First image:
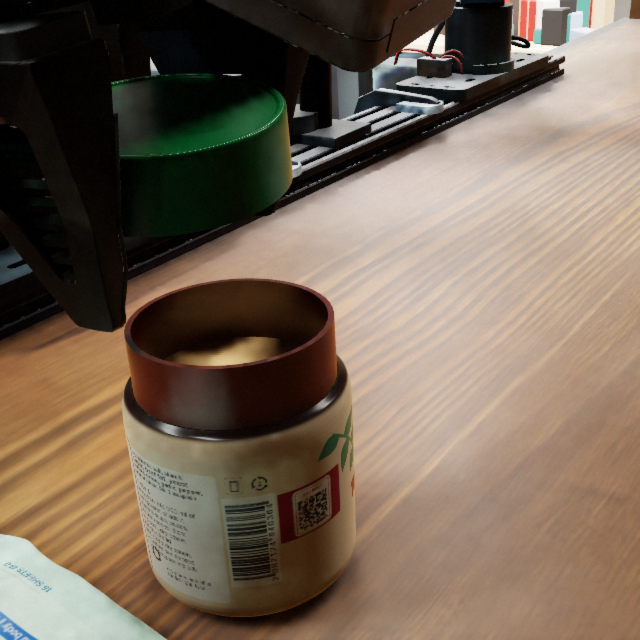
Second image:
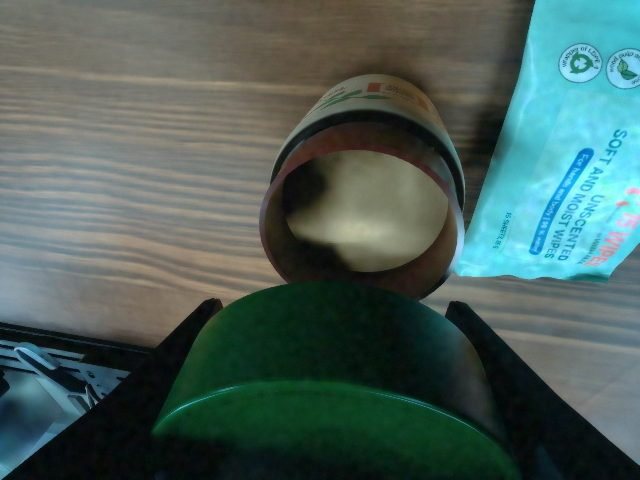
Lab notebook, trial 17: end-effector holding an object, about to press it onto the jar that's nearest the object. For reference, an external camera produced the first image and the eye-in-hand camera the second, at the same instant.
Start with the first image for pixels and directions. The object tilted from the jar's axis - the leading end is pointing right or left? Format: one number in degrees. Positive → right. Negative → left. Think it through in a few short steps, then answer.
Leading end at (171, 182)
20 mm back along its center line: (161, 112)
If it were straight, that would be at (162, 109)
The difference has a component of 1.4 px left
At about 3.81 px/mm, that's 1.4 / 3.81 = 0.4 mm
Its tail end leans asin(0.4 / 20) = 1° that way, so its leading end points right
Final answer: 1

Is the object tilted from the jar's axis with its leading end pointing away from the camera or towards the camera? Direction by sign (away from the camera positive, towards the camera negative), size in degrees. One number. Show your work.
If it were straight, the object would be seen about 74° from end-on
It's seen about 67° from end-on
Its tail end leans 74 - 67 = 7° towards the camera, so its leading end points away from the camera
Final answer: 7

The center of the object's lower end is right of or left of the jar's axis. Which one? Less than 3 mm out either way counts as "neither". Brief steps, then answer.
Leading end at (171, 182), jar at (229, 318)
Gap along the axis ≈ 37.1 mm
Pushed straight on, it lands at (186, 304)
Its miss has a component of 42.1 px left
Scale that way ≈ 3.5 px/mm
Offset = 42.1 / 3.5 = 12.0 mm
Final answer: left

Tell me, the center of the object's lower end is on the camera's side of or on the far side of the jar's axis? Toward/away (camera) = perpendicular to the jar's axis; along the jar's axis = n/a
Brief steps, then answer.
The first image: leading end at (171, 182), jar at (229, 318)
The second image: leading end at (332, 394), jar at (355, 242)
Let g be the gap along the axis, d the offset away from the first image's camera, and s the offset to the right in the first image
s ≈ -12.0 mm
In the first image it looks 38.9 mm out along the axis: 0.91 g + 0.42 d + 0.01 s = 38.9
In the second image it looks 0.3 mm across the axis (right is positive): -0.67 d - 0.74 s = 0.3
Solving: g = 37.0 mm, d = 12.8 mm
Final answer: far side

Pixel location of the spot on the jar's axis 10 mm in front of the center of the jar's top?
(226, 285)

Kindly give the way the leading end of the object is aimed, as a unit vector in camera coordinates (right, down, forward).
[0.05, 0.85, 0.53]

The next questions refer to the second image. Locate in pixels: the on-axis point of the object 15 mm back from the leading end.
(327, 464)

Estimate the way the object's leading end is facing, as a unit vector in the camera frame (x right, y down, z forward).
[0.09, -0.52, 0.85]

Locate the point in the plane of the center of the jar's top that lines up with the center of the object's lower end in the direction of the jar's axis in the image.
(349, 286)

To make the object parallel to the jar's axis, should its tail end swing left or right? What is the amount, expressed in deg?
left, 5°

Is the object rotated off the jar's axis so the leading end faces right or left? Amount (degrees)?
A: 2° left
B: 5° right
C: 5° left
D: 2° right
C
